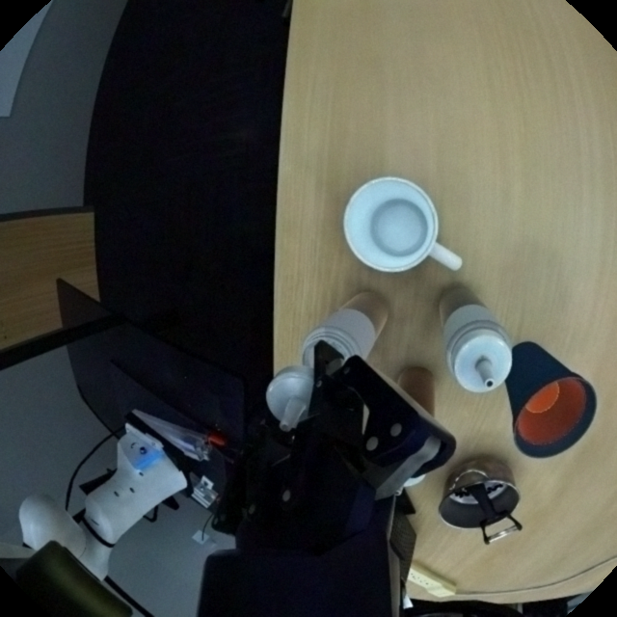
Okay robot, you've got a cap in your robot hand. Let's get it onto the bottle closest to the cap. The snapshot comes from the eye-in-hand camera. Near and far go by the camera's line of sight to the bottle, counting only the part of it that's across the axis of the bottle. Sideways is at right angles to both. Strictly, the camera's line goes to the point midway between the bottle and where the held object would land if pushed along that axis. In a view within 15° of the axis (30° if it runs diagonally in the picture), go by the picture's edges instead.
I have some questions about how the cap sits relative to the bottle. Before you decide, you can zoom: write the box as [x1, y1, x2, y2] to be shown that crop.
[200, 310, 350, 460]
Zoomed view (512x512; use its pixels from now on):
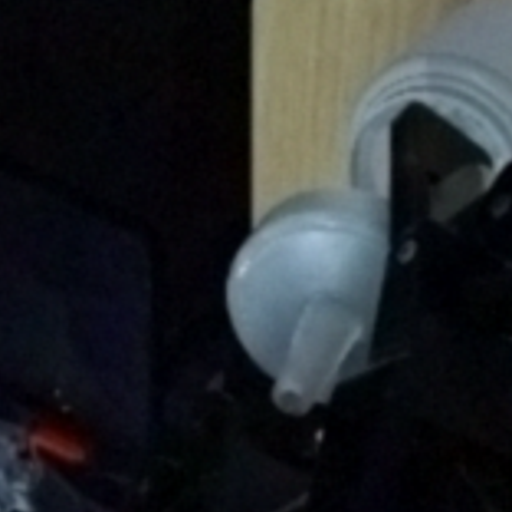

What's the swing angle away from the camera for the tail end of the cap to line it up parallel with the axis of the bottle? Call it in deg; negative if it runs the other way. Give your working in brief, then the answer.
Leading end at (350, 287)
30 mm back along its center line: (297, 385)
If it were straight, that would be at (268, 381)
The difference has a component of 14.1 px closer to the camera
At about 4.32 px/mm, that's 14.1 / 4.32 = 3.3 mm
Its tail end leans asin(3.3 / 30) = 6° that way, so its leading end points farther from the camera
=> 6

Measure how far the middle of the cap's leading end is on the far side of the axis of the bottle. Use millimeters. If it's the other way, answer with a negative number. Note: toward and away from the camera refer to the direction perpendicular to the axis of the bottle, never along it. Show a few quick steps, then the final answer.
Leading end at (350, 287), bottle at (422, 186)
Gap along the axis ≈ 35.1 mm
Pushed straight on, it lands at (421, 203)
Its miss has a component of 13.9 px farther from the camera
Scale that way ≈ 4.01 px/mm
Offset = 13.9 / 4.01 = 3.5 mm
=> 3.5

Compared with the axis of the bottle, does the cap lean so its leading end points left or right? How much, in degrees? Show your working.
Leading end at (350, 287)
30 mm back along its center line: (297, 385)
If it were straight, that would be at (268, 381)
The difference has a component of 24.3 px right
At about 6.53 px/mm, that's 24.3 / 6.53 = 3.7 mm
Its tail end leans asin(3.7 / 30) = 7° that way, so its leading end points left
=> 7 degrees left
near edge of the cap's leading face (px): (413, 211)
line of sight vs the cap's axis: 35 degrees
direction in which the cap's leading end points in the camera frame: [0.25, -0.24, 0.94]
